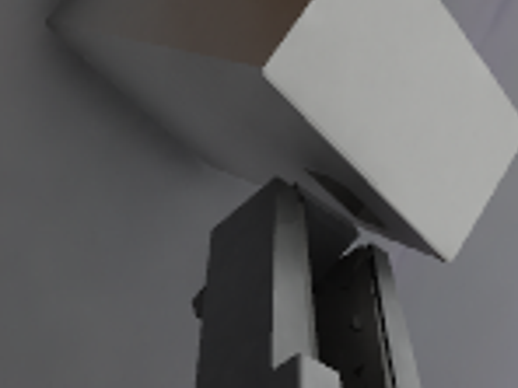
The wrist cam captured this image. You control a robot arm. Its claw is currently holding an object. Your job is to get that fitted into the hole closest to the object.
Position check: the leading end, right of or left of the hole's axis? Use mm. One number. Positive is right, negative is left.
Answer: -1.7
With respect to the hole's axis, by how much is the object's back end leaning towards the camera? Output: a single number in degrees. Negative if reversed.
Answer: -21
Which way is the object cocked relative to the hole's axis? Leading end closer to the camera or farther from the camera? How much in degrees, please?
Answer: Closer, 21°
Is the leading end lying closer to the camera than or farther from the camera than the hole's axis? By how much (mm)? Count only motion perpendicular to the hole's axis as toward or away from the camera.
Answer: Hard to tell from this view: somewhere between 7.0 mm closer and 6.0 mm farther. I'd look again from closer, or from another side.
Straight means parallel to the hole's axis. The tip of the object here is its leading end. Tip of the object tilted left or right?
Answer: Right
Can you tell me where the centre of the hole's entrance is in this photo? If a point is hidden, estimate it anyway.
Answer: [349, 200]
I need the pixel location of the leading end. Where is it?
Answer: [330, 211]
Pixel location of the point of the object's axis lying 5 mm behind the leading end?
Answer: [310, 233]
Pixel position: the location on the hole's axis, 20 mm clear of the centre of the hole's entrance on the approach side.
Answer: [286, 299]
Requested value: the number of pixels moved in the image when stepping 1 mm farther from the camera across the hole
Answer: 1.2
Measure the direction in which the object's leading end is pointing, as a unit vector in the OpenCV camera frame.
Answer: [0.66, -0.74, -0.14]
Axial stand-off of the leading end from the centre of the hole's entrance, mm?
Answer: 3.7 mm
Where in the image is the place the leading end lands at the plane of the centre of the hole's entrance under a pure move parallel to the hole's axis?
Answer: [341, 193]
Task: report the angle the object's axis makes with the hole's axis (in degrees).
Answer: 23°
